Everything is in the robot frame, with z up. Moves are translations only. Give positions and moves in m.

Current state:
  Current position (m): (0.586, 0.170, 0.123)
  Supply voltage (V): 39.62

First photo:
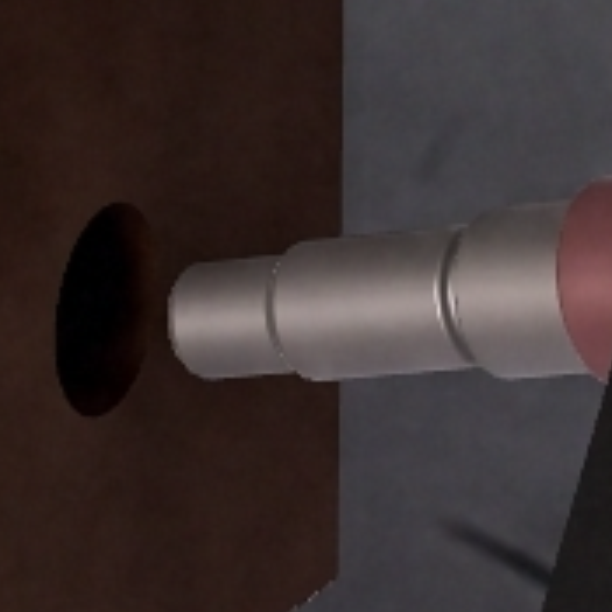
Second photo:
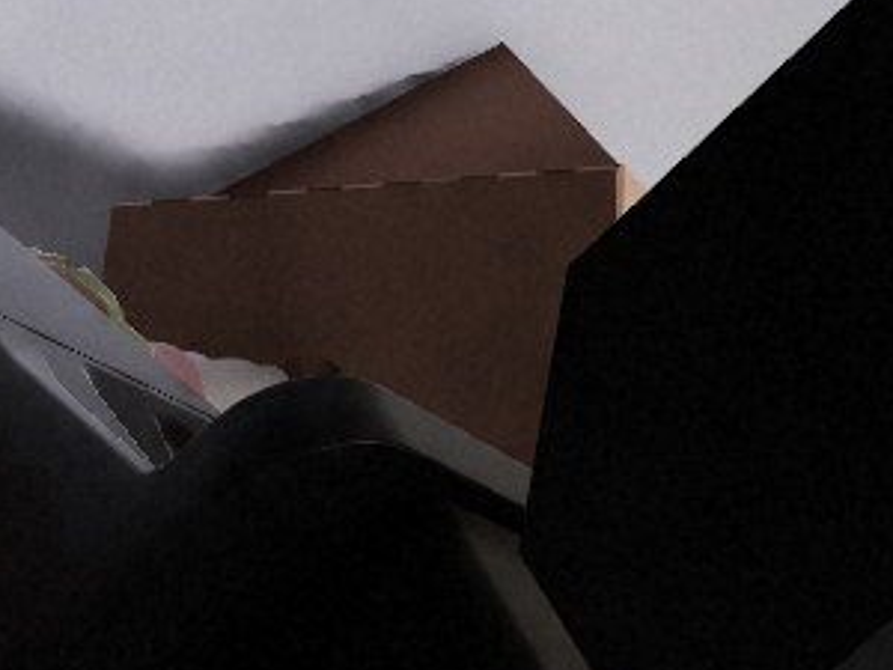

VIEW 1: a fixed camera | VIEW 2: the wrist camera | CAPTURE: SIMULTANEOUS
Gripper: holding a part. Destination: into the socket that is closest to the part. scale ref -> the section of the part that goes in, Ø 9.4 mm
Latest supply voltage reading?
39.62 V
